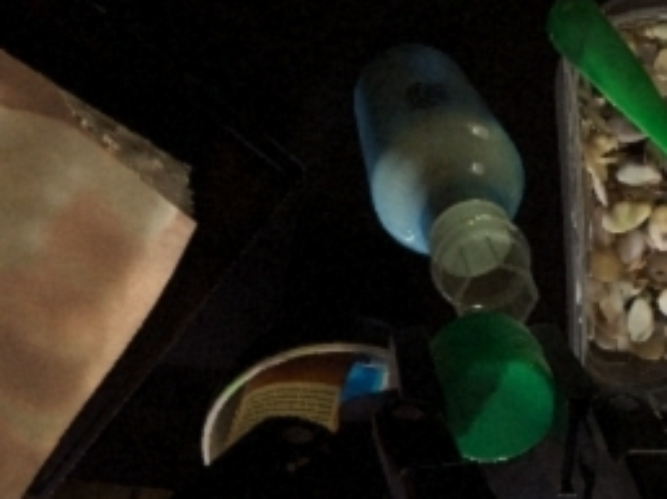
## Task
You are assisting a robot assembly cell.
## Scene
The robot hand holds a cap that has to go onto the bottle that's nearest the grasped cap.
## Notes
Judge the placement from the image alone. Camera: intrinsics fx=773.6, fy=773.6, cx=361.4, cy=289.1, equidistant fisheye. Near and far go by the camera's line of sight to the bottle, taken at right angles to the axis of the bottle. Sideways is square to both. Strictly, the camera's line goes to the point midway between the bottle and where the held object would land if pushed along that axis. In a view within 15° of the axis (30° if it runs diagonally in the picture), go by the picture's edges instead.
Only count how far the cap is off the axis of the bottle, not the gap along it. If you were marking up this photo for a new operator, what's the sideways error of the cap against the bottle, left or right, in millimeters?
Left, 8.2 mm

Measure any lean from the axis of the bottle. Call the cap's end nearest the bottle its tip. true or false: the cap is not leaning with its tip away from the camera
false

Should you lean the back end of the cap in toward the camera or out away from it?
away
